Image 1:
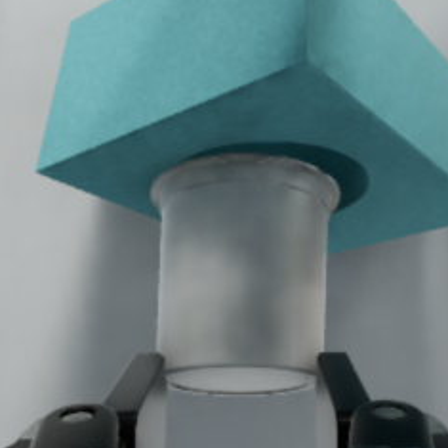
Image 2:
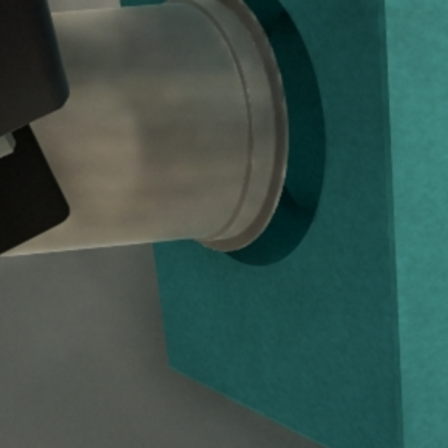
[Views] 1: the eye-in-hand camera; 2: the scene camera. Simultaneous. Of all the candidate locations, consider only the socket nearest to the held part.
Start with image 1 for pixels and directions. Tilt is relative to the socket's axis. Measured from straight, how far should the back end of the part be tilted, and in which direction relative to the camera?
2°, away from the camera
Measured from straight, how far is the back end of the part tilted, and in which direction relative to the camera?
2°, toward the camera
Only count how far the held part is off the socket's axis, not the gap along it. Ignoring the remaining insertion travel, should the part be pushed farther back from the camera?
No.
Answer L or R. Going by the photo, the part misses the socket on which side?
L
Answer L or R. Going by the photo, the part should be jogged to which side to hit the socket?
R
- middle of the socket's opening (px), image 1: (267,187)
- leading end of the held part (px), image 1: (246,196)
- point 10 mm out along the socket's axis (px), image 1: (268,225)
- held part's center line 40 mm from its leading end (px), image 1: (240,363)
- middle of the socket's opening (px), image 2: (233,126)
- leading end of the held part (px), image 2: (209,122)
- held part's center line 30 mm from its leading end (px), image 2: (60,135)
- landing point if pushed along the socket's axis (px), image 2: (213,121)
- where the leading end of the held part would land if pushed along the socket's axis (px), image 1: (246,193)
